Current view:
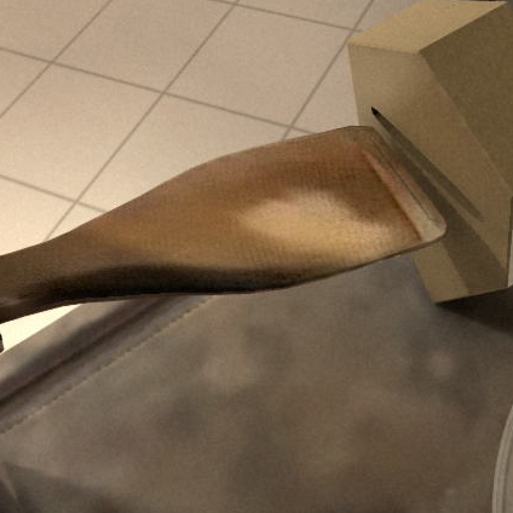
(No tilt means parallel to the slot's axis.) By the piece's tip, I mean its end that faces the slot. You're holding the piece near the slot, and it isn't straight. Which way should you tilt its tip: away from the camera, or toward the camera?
toward

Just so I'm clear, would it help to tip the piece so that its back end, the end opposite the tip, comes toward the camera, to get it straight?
No

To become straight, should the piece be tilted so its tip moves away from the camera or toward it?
It should be tilted so its tip moves toward the camera.

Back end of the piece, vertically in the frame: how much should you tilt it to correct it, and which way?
14°, down

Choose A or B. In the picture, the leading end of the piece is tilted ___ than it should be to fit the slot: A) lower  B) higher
A

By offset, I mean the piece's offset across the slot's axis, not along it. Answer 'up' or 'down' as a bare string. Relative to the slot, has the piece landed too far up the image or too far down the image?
down

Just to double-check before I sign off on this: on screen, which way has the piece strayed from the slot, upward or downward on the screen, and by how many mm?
Downward, 1.4 mm
